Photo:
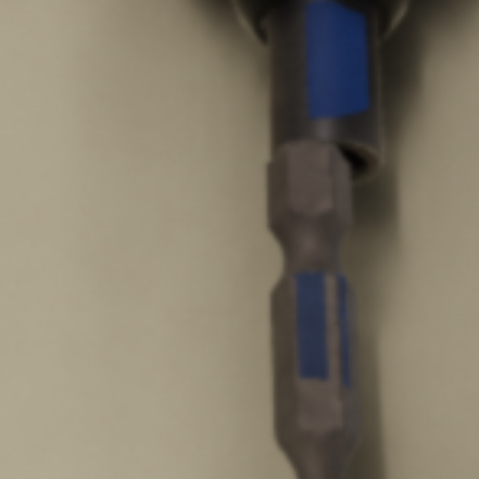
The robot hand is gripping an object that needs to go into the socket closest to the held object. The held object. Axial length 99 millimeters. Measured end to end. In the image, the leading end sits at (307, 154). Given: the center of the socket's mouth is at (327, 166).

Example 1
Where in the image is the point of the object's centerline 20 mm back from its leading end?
(316, 376)
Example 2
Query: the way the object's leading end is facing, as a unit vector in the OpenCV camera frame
[-0.04, -0.97, 0.25]
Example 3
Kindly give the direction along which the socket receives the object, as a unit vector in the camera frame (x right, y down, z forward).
[-0.03, -0.98, 0.21]
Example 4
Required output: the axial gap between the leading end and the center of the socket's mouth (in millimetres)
3.0 mm
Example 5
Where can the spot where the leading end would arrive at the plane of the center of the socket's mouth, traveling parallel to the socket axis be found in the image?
(306, 121)
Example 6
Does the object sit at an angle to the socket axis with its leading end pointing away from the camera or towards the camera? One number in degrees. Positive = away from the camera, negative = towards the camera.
2
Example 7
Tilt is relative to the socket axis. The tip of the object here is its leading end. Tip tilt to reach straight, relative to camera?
2° toward the camera.
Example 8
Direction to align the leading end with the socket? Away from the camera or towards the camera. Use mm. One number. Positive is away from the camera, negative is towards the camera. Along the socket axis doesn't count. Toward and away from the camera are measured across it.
8.5
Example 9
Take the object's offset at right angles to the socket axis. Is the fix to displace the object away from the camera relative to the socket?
Yes
